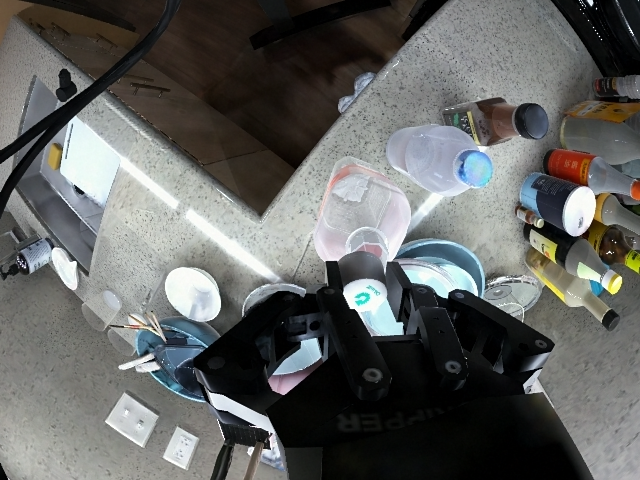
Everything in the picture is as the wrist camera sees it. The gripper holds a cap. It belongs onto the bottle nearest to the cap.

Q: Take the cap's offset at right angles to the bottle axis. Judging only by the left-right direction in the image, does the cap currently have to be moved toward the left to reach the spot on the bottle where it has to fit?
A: No
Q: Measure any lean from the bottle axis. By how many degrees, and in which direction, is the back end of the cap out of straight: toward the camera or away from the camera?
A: 15°, away from the camera
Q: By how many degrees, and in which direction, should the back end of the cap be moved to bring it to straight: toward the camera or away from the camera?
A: 15°, toward the camera
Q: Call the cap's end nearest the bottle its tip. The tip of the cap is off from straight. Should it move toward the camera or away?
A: away
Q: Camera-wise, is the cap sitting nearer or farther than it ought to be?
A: farther
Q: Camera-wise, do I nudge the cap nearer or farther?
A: nearer
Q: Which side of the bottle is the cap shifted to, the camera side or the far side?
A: The far side, 2.4 mm.
